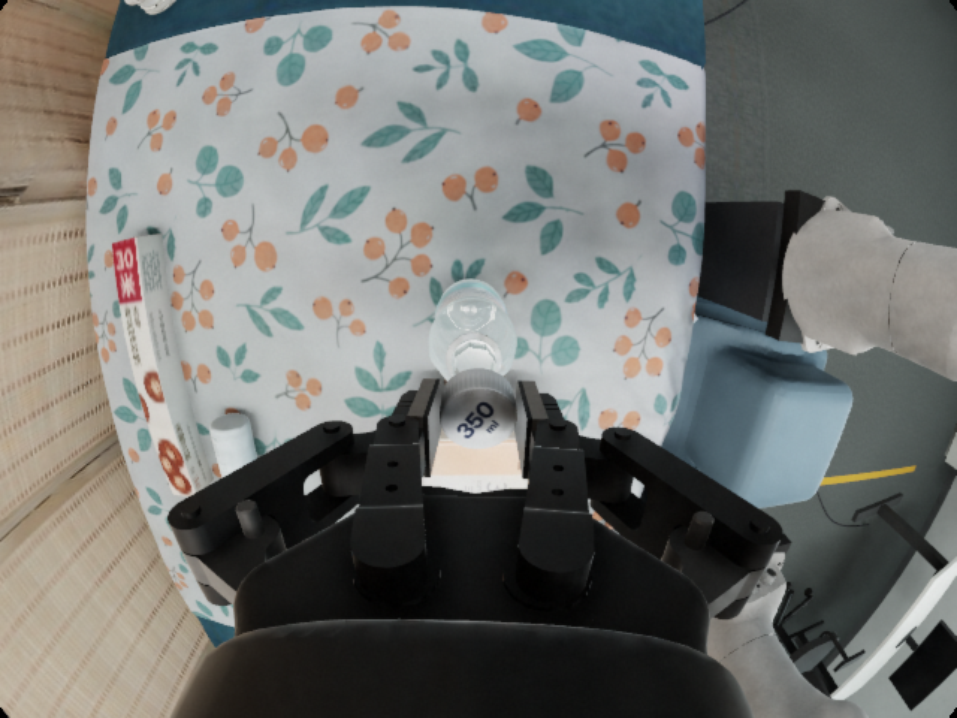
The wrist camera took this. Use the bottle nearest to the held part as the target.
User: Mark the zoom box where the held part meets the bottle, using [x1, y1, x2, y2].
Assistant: [380, 290, 560, 470]
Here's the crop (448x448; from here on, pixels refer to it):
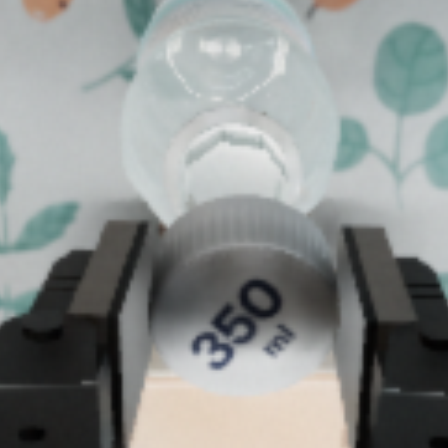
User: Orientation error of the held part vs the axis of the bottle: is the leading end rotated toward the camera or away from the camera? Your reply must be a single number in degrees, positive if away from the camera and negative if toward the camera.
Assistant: -10
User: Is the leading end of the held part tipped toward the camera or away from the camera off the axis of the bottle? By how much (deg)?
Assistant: toward, 10°
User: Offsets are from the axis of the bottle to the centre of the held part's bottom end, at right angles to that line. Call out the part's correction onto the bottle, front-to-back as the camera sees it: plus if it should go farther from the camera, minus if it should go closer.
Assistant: +7 mm
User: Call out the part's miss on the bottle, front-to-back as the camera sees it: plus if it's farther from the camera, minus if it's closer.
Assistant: -7 mm
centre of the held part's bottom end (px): (241, 272)
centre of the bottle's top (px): (234, 195)
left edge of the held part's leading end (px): (151, 278)
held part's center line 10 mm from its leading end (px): (244, 309)
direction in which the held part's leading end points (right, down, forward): [-0.04, -0.48, 0.88]
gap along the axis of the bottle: 57 mm
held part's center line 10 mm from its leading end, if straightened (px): (243, 299)
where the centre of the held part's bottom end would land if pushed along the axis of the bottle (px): (234, 164)
